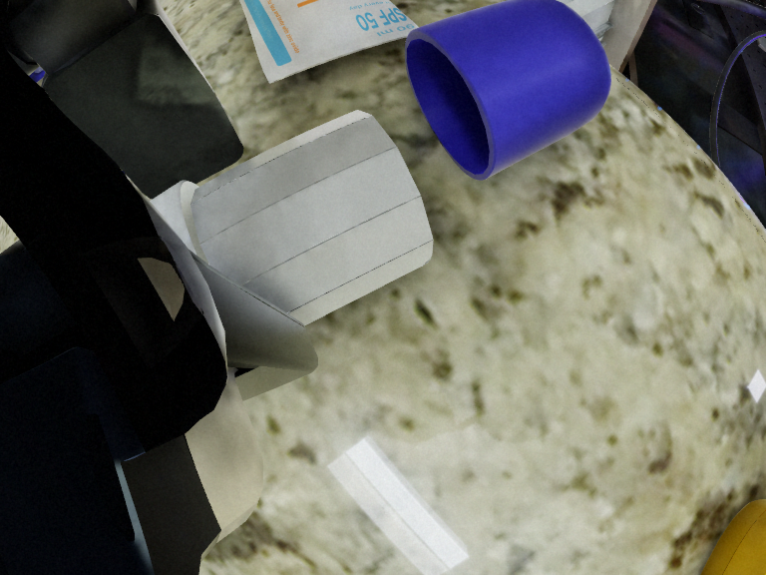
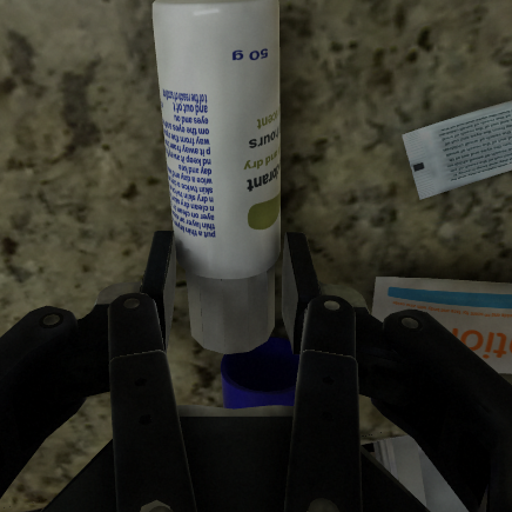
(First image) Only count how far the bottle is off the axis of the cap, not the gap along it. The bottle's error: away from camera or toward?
Toward the camera.
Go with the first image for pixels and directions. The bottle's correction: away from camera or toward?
Away from the camera.
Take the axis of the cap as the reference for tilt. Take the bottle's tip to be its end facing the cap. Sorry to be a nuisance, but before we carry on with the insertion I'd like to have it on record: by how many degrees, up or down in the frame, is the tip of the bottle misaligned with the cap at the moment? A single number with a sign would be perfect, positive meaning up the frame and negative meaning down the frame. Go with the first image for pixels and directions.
-4°
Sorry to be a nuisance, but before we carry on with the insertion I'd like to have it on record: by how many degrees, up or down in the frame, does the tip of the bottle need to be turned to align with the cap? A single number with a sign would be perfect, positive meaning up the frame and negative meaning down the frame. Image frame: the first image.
+4°
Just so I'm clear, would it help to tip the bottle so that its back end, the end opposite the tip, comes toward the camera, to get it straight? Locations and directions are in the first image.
No
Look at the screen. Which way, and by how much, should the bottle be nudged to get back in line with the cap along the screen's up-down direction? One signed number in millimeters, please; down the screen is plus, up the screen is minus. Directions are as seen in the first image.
-9.9 mm
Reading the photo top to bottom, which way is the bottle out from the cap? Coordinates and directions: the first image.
Toward the bottom
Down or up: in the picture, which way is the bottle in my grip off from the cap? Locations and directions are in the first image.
down
